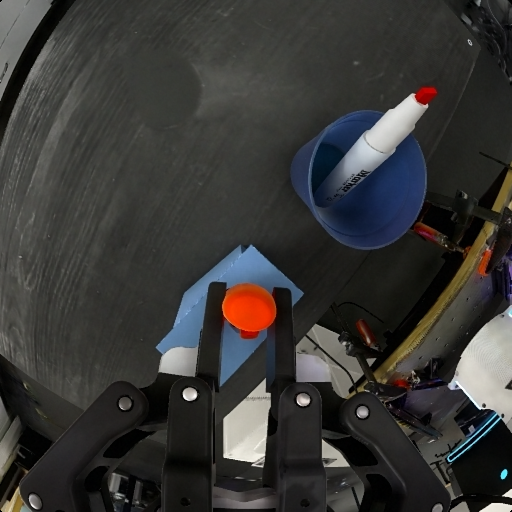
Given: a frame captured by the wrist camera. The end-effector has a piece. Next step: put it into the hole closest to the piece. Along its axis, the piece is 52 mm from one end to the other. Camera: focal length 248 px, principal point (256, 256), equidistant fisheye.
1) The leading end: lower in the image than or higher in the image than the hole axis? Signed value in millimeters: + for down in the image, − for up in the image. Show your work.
Leading end at (245, 301), hole at (243, 306)
Gap along the axis ≈ 1.3 mm
Pushed straight in, it lands at (245, 301)
Its miss has a component of 6.0 px up in the image
Scale that way ≈ 1.93 px/mm
Offset = 6.0 / 1.93 = 3.1 mm
Answer: -3.1
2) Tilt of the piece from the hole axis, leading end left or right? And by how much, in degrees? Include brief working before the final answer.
Leading end at (245, 301)
50 mm back along its center line: (251, 314)
If it were straight, that would be at (264, 304)
The difference has a component of 13.2 px left
At about 3.18 px/mm, that's 13.2 / 3.18 = 4.2 mm
Its rear end leans asin(4.2 / 50) = 5° that way, so its leading end points right
Answer: right, 5 degrees
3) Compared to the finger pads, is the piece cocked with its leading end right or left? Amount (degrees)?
0 degrees
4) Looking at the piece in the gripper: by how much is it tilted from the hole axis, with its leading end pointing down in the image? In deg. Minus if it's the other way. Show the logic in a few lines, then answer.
Leading end at (245, 301)
50 mm back along its center line: (251, 314)
If it were straight, that would be at (264, 304)
The difference has a component of 9.6 px down in the image
At about 3.2 px/mm, that's 9.6 / 3.2 = 3.0 mm
Its rear end leans asin(3.0 / 50) = 3° that way, so its leading end points up in the image
Answer: -3
